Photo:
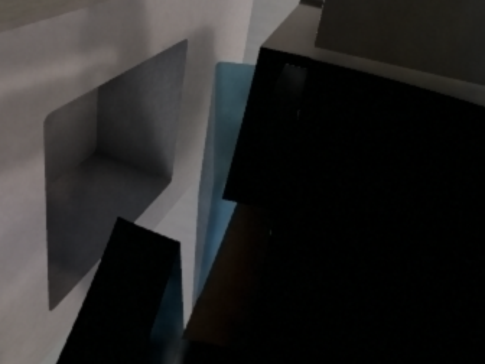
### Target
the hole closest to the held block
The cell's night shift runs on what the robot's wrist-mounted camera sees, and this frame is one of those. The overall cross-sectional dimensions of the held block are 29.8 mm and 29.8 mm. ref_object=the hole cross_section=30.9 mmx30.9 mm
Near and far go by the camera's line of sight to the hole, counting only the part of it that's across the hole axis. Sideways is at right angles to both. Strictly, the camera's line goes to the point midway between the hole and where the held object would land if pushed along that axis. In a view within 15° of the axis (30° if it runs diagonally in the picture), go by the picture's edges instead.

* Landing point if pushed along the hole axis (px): [138, 162]
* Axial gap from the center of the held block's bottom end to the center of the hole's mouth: 11.7 mm
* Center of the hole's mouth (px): [127, 159]
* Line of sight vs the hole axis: 64°
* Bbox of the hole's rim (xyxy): [43, 36, 188, 314]

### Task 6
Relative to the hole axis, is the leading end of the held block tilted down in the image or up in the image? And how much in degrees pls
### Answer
18° down

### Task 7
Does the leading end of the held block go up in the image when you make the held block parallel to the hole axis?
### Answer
Yes

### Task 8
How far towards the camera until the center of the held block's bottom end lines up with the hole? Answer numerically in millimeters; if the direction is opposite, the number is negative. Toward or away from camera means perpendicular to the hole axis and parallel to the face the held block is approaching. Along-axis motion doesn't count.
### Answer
4.1
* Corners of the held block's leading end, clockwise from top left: [215, 58], [214, 184], [188, 348], [198, 191]

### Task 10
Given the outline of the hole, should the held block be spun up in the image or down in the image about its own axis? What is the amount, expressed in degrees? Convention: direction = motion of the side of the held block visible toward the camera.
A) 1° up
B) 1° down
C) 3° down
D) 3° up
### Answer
D

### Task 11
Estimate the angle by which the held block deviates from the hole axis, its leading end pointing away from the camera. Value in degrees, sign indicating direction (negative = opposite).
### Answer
-19

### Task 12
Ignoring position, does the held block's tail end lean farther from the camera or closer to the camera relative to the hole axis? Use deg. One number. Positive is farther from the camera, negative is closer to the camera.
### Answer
19
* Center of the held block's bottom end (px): [203, 188]
